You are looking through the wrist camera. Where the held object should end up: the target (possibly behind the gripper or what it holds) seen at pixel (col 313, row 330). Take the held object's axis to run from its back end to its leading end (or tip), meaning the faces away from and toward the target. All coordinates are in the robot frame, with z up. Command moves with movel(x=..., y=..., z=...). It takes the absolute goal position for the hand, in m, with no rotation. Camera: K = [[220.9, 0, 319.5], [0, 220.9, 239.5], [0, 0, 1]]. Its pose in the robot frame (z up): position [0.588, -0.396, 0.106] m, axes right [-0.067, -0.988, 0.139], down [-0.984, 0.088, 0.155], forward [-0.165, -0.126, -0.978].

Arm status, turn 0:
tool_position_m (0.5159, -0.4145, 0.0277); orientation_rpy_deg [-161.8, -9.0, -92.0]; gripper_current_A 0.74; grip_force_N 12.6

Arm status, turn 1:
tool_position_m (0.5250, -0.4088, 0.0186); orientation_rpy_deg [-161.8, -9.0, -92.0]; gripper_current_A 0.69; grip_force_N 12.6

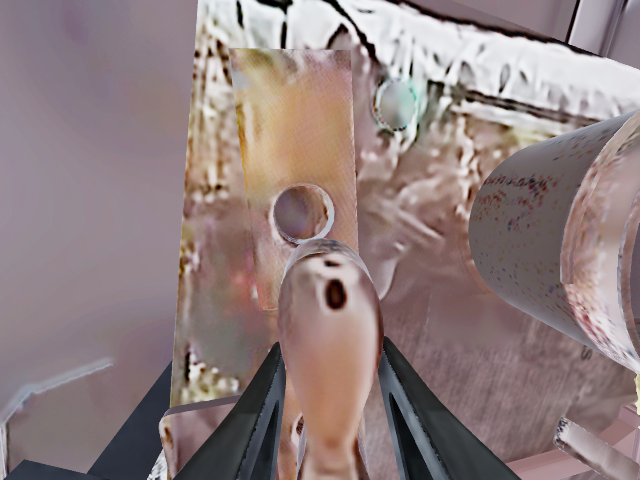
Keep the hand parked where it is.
movel(x=0.5250, y=-0.4088, z=0.0186)

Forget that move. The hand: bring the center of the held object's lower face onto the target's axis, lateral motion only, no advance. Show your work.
Now at (0.5250, -0.4088, 0.0186)
Move by (0.0001, 0.0030, 0.0000)
x: 0.5250 + 0.0001 = 0.5251
y: -0.4088 + 0.0030 = -0.4058
z: 0.0186 + 0.0000 = 0.0186
Answer: movel(x=0.5251, y=-0.4058, z=0.0186)
